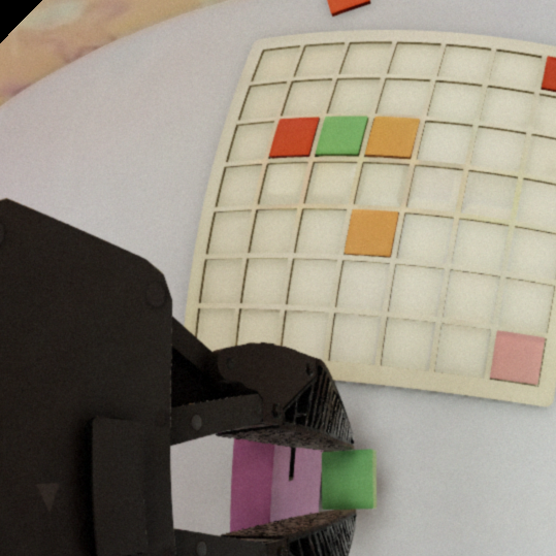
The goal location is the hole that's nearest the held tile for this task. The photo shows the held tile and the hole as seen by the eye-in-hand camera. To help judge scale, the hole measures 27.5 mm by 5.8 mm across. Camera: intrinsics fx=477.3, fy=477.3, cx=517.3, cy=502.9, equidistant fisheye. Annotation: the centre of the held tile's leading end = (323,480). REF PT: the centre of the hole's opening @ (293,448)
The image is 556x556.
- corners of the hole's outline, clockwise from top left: (294,417), (298,417), (293,477), (288,478)
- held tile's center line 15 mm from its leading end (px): (353,479)
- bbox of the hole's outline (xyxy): [288, 417, 298, 478]
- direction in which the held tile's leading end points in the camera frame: [-0.99, 0.02, 0.12]
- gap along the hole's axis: 17.3 mm
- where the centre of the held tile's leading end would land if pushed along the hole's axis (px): (288,476)

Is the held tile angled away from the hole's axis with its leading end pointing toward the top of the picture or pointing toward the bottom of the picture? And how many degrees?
9 degrees down

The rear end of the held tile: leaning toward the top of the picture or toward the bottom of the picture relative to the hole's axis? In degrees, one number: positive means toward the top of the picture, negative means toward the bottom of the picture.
9

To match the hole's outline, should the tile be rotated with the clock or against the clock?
against

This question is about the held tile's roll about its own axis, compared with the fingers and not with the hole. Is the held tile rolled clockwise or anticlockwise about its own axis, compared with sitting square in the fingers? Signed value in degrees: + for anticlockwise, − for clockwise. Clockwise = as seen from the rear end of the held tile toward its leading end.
-2

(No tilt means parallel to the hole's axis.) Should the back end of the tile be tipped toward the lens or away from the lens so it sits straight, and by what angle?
Away from the lens, 14°

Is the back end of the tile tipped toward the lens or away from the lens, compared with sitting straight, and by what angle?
Toward the lens, 14°

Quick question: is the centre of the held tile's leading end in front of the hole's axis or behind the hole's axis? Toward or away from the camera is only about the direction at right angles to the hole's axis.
in front
